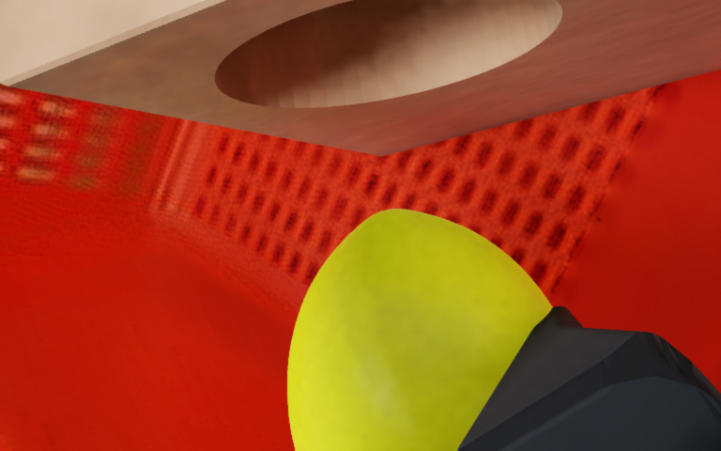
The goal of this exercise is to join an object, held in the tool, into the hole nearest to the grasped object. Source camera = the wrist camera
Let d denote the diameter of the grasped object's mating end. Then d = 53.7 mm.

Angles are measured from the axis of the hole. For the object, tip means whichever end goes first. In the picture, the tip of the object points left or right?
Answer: left
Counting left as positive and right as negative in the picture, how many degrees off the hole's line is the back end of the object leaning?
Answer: -4°
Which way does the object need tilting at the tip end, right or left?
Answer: Right
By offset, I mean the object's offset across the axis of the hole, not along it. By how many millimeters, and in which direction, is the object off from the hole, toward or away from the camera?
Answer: 7.0 mm away from the camera
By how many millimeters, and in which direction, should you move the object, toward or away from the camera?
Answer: 7.0 mm toward the camera
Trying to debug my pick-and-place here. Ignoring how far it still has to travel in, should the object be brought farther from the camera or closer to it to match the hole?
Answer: Closer
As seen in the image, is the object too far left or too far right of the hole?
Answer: Too far left
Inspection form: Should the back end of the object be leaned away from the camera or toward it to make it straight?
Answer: The back end should be leaned 17° toward the camera.
